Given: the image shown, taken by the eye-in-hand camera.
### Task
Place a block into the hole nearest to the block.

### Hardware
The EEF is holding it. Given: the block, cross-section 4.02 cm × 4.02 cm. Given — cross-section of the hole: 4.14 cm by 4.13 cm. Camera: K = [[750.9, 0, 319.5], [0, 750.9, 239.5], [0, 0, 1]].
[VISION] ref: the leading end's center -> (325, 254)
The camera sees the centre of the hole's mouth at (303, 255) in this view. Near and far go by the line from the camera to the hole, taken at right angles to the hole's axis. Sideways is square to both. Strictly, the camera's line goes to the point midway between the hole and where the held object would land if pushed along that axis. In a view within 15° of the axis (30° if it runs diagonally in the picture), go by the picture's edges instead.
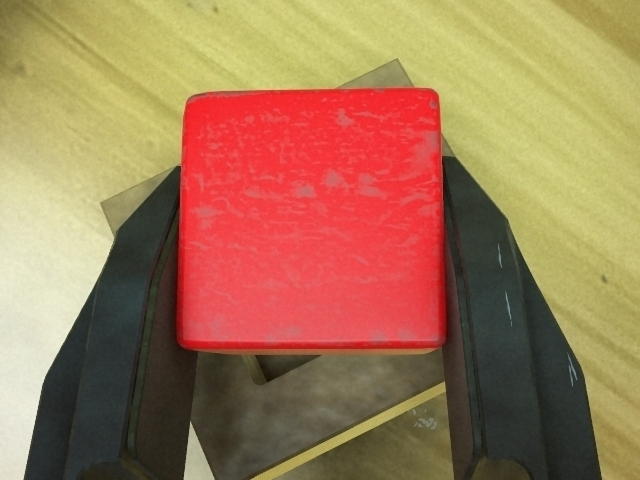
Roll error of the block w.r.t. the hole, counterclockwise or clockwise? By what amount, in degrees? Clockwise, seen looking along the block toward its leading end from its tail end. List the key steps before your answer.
Across its leading end, its midline runs from (226, 255) to (425, 253)
Matched to the hole, that would run from (236, 299) to (413, 210)
So it's rolled about 26° clockwise
Answer: Clockwise, 26°
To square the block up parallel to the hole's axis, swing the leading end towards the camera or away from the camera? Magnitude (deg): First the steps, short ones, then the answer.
Leading end at (325, 254)
30 mm back along its center line: (314, 226)
If it were straight, that would be at (309, 208)
The difference has a component of 18.6 px towards the camera
At about 5.8 px/mm, that's 18.6 / 5.8 = 3.2 mm
Its tail end leans asin(3.2 / 30) = 6° that way, so its leading end points away from the camera
Answer: Towards, 6°
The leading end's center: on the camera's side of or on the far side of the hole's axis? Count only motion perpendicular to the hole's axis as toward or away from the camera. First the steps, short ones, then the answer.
Leading end at (325, 254), hole at (303, 255)
Gap along the axis ≈ 6.6 mm
Pushed straight in, it lands at (328, 262)
Its miss has a component of 15.5 px towards the camera
Scale that way ≈ 4.56 px/mm
Offset = 15.5 / 4.56 = 3.4 mm
Answer: Camera's side
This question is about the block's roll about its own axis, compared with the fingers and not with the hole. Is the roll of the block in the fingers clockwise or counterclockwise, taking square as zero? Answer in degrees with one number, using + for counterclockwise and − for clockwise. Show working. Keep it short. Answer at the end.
Across its leading end, its midline runs from (226, 255) to (425, 253)
Square in the fingers, that would run from (226, 256) to (425, 252)
So it's rolled about 1° clockwise
Answer: -1
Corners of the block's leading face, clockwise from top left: (229, 160), (423, 156), (427, 354), (224, 354)
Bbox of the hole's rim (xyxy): [178, 133, 437, 388]
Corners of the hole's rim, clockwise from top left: (178, 216), (347, 133), (437, 297), (256, 388)
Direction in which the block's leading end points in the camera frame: [0.07, 0.17, 0.98]
